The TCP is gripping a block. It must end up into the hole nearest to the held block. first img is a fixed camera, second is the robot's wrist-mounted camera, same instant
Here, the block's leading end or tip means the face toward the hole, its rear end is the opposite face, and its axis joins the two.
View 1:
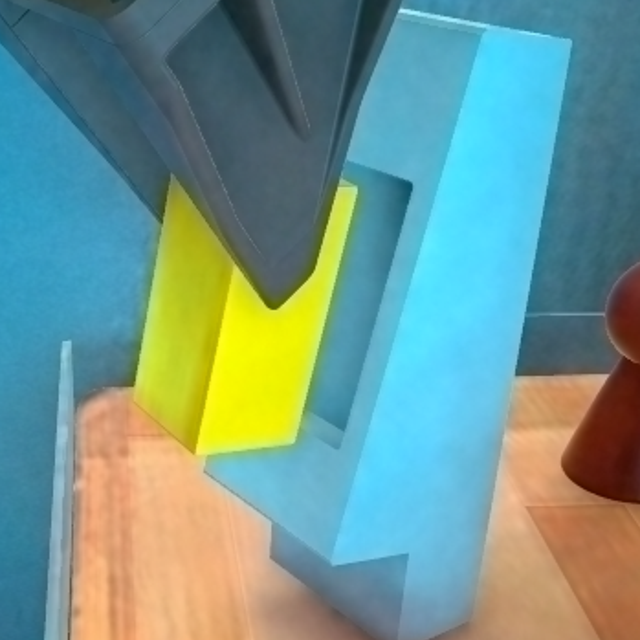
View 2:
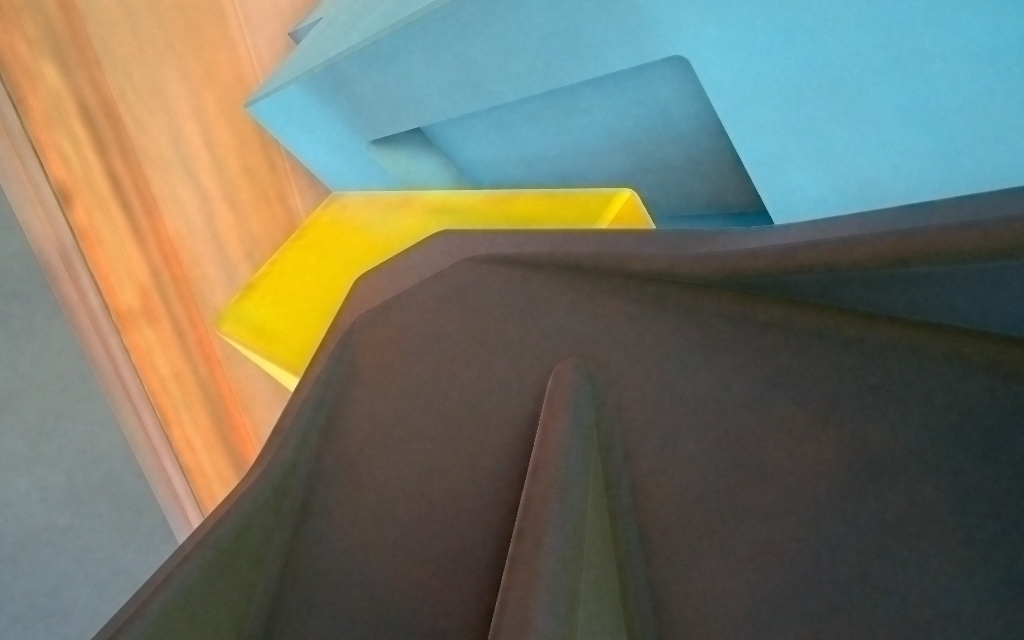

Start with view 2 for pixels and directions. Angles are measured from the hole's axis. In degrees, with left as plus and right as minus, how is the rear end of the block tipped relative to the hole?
+5°
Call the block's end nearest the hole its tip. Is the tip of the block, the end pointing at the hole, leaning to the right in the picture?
Yes
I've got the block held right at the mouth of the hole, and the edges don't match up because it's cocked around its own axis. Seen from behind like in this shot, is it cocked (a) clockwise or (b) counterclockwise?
a
